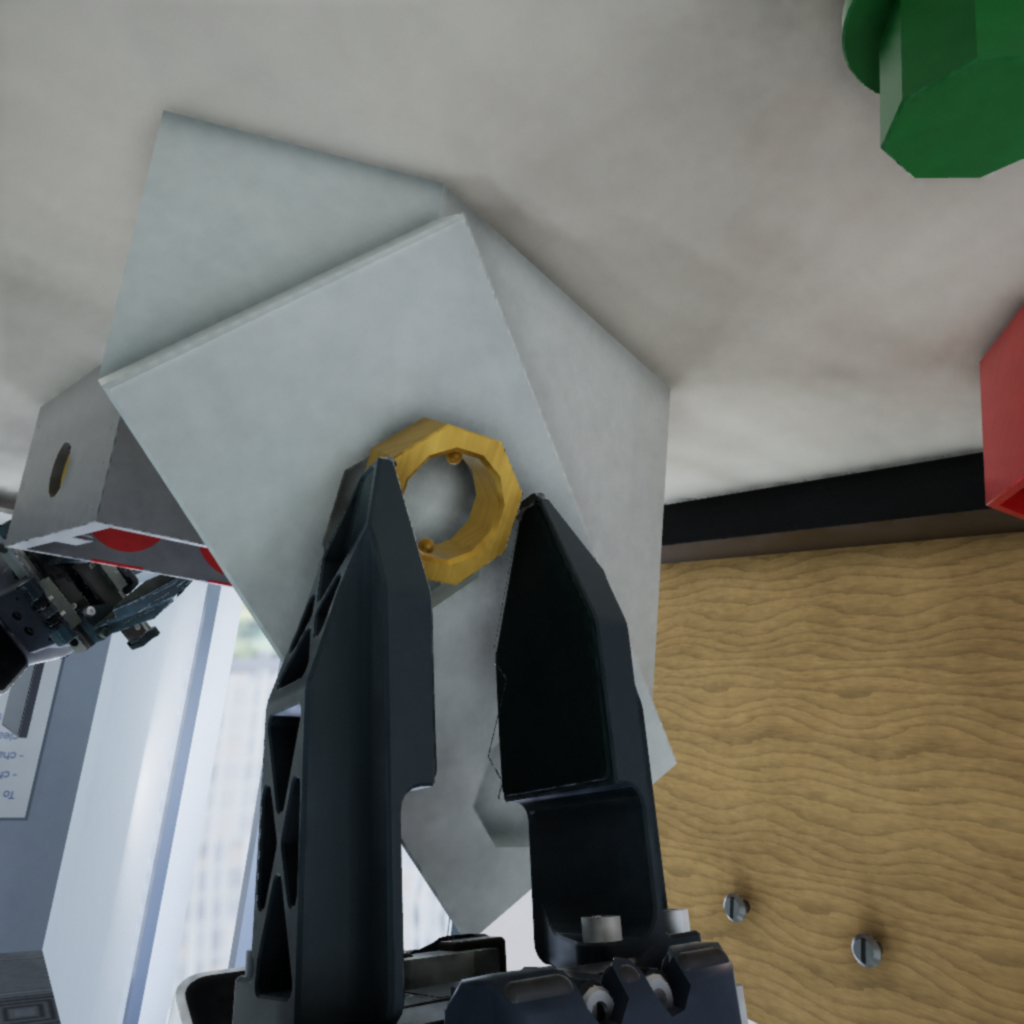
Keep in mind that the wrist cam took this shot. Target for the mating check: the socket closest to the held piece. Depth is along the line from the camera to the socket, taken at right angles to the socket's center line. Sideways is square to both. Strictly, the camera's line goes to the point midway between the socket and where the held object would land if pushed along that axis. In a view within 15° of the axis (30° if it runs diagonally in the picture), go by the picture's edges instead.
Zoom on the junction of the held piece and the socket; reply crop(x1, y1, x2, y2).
crop(180, 260, 560, 640)
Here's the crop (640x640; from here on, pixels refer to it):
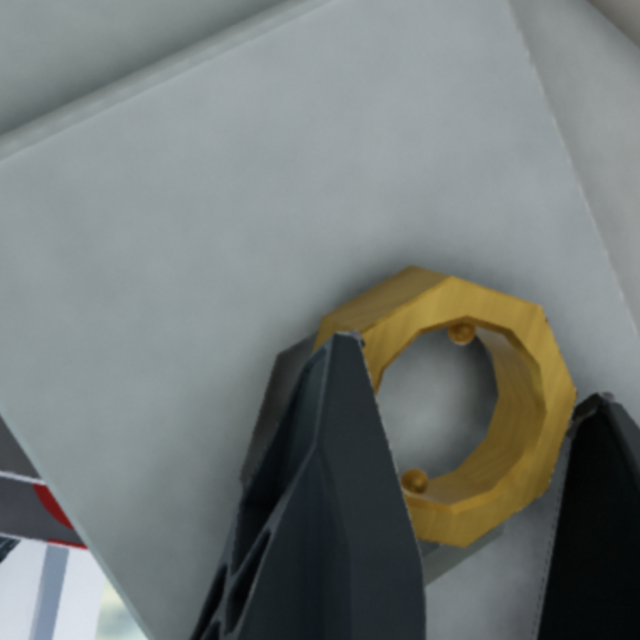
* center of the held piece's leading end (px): (417, 397)

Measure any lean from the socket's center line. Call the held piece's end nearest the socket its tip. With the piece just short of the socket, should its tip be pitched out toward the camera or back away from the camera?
Back away from the camera

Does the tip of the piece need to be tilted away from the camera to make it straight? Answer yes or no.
yes

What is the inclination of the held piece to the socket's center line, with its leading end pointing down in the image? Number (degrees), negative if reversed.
0.9
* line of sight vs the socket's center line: 27.1 deg
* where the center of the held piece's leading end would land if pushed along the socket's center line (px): (411, 393)
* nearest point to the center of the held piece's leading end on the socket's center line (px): (403, 454)

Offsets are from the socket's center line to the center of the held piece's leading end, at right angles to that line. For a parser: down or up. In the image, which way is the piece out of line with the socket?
up

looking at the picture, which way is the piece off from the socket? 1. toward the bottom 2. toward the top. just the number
2
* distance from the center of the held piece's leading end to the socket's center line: 6.5 mm
